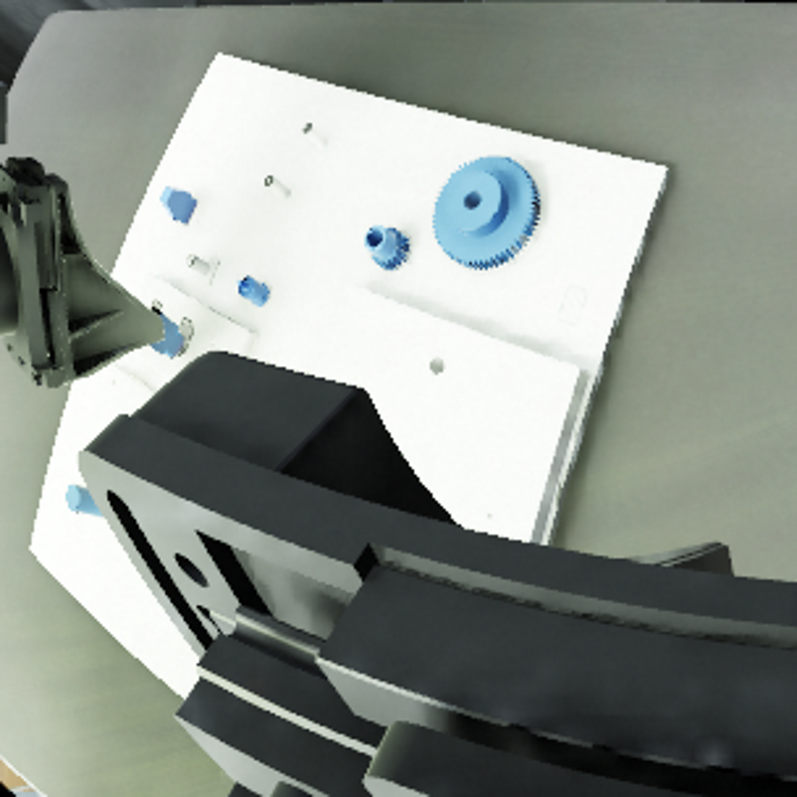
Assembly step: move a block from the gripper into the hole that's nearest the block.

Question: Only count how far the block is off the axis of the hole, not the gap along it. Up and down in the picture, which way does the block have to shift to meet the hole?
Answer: Up
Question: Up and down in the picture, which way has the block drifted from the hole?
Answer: Down
